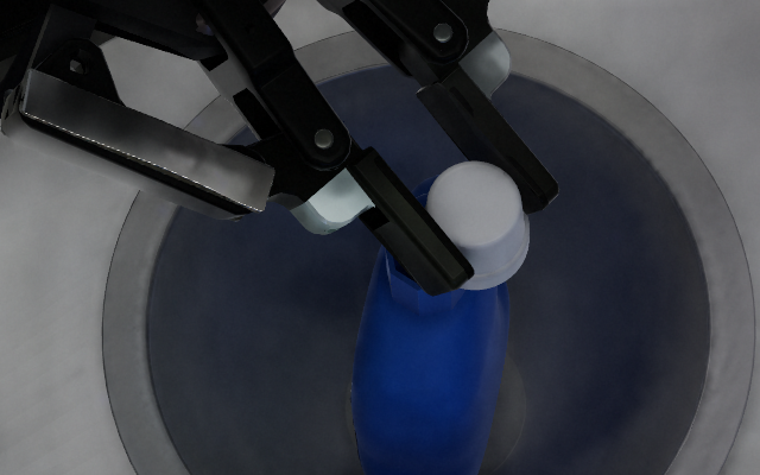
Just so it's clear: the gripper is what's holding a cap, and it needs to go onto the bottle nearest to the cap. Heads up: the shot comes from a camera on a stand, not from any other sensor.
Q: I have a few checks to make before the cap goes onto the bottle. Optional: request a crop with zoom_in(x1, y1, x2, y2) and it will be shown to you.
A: zoom_in(320, 90, 640, 410)
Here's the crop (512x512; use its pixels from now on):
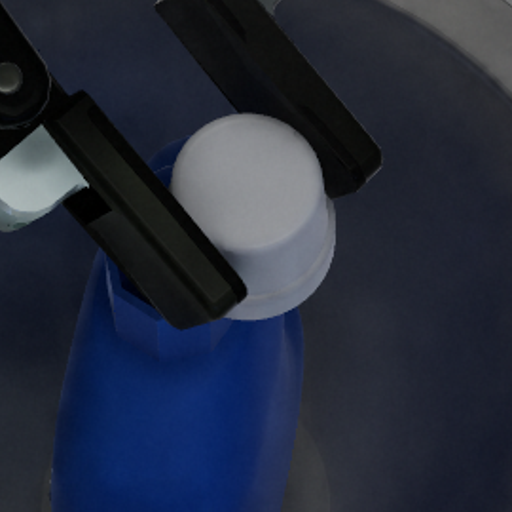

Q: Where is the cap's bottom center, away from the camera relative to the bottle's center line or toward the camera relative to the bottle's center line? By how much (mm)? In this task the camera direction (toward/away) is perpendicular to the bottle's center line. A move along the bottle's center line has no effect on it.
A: toward, 0.4 mm

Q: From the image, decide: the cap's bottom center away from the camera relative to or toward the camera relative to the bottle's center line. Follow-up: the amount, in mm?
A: toward, 0.4 mm
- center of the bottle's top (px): [171, 256]
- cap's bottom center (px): [247, 239]
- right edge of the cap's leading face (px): [334, 235]
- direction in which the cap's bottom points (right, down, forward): [0.03, 0.36, 0.93]
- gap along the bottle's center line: 6.8 mm
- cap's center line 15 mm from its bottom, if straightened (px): [247, 200]
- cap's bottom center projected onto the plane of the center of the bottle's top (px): [248, 256]
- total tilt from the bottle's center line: 0°
